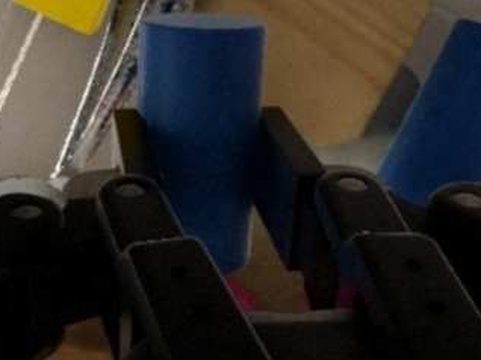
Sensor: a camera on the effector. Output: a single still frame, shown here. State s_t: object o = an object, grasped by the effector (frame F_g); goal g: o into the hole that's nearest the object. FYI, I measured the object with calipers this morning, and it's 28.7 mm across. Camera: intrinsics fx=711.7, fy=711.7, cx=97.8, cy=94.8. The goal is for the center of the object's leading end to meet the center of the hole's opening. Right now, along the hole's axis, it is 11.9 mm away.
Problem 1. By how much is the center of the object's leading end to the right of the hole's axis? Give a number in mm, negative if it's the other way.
0
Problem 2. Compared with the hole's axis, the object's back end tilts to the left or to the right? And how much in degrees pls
0°
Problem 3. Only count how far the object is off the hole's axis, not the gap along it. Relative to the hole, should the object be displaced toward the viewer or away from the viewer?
Toward the viewer
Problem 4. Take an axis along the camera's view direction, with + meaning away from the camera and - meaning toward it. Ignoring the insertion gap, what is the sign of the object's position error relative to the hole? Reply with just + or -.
+
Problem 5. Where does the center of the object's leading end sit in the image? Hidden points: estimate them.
(190, 252)
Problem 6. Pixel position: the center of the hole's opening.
(186, 300)
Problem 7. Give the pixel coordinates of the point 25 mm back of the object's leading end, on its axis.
(195, 156)
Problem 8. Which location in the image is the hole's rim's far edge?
(188, 273)
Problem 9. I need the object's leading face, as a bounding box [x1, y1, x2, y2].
[131, 228, 249, 281]
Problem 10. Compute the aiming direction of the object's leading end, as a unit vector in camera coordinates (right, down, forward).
[-0.02, 0.97, 0.24]
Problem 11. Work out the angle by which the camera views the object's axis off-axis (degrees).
64
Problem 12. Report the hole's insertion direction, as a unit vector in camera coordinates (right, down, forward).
[-0.03, 0.97, 0.22]
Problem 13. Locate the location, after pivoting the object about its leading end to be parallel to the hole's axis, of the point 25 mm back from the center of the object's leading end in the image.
(195, 156)
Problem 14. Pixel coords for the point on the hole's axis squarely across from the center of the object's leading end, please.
(189, 256)
